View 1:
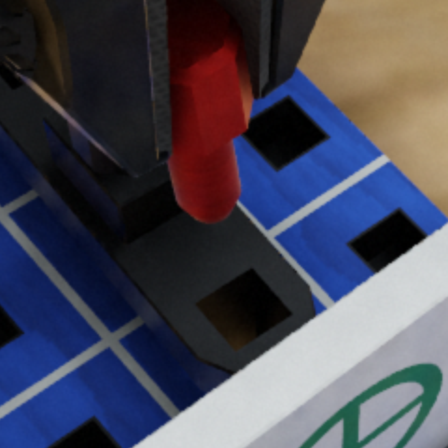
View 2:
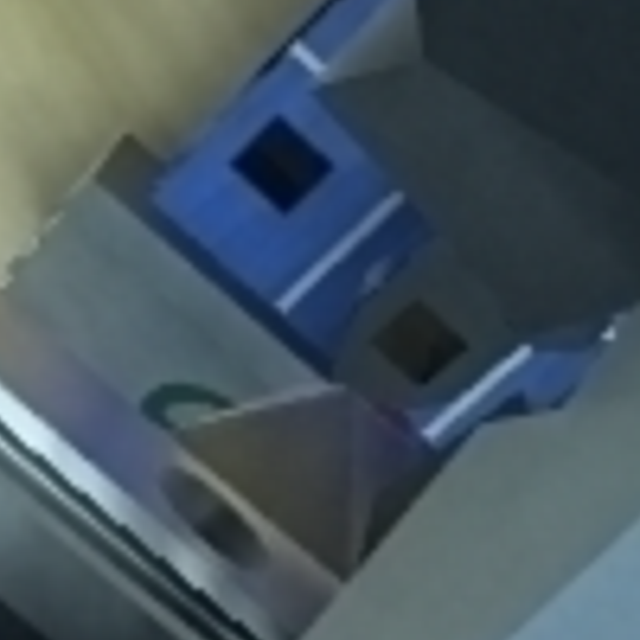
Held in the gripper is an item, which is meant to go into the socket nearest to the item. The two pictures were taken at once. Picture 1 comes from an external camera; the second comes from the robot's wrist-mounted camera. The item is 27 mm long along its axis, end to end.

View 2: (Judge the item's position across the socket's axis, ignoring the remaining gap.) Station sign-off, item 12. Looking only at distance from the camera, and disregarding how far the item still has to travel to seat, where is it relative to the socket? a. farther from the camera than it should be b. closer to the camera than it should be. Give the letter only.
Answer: b
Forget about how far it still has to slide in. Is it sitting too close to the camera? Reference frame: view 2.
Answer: Yes
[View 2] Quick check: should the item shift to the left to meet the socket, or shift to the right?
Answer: It should shift to the right.
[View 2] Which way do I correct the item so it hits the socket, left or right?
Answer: right
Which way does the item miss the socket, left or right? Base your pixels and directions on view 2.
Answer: left
